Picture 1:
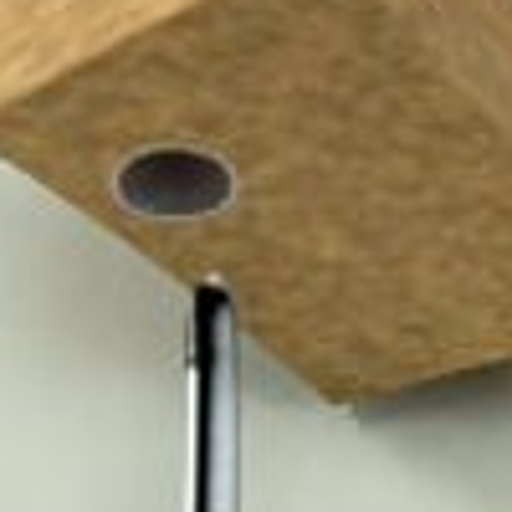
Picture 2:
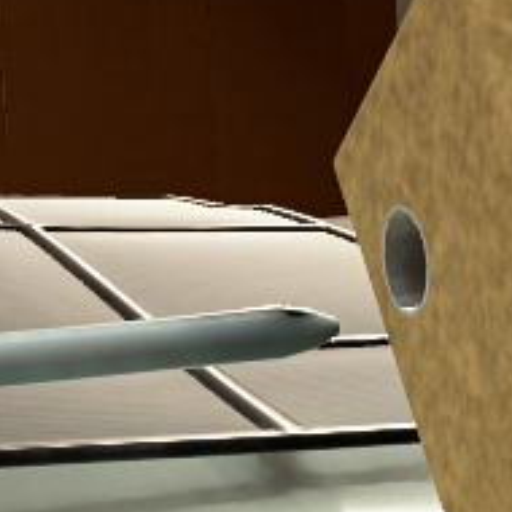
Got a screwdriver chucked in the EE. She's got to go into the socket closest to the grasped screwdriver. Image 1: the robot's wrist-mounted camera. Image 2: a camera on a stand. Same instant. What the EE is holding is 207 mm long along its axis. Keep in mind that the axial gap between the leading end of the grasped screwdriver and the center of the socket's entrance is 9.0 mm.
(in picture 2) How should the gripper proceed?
Move the screwdriver 6 mm up in the image and 2 mm farther from the camera. Then guide it straight in.
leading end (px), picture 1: (211, 276)
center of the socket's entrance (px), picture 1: (175, 183)
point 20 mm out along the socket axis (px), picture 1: (175, 319)
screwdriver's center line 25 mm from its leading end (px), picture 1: (206, 463)
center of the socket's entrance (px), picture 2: (405, 260)
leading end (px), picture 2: (338, 326)
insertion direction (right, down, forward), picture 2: [0.84, -0.11, 0.53]
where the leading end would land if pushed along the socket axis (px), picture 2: (420, 317)
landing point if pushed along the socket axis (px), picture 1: (210, 219)
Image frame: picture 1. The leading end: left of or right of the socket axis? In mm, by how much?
right, 3 mm
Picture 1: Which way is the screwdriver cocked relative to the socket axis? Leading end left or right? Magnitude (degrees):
right, 2°
